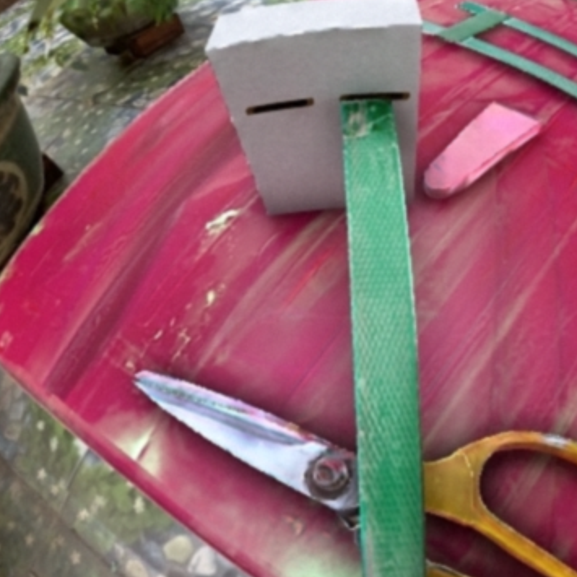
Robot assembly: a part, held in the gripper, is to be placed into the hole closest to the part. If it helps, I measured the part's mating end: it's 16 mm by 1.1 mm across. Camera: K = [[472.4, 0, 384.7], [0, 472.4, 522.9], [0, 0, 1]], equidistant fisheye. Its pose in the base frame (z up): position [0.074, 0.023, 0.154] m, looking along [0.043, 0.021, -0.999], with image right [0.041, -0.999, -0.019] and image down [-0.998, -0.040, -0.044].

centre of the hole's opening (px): [374, 96]
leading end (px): [366, 100]
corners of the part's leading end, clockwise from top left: [341, 101], [390, 99], [390, 101], [341, 103]
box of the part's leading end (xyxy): [341, 99, 390, 103]
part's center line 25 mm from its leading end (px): [369, 155]
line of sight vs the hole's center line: 36°
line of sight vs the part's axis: 43°
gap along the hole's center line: 1.5 mm
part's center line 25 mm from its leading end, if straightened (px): [368, 148]
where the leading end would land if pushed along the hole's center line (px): [366, 98]
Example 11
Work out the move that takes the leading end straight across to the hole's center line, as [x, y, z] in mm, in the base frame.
[0.2, -2.6, 0.4]
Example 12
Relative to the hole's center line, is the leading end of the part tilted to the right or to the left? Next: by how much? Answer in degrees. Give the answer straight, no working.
0°
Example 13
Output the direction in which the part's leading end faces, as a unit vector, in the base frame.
[0.99, 0.09, 0.12]
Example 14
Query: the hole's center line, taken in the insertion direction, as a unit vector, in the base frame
[1.00, 0.08, 0.00]
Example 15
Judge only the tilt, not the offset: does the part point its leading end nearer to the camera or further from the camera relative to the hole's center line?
nearer
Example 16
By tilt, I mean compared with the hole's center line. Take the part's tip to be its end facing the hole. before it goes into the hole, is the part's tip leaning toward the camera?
yes
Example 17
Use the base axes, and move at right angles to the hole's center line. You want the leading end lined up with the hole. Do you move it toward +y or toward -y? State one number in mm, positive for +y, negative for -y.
-2.6
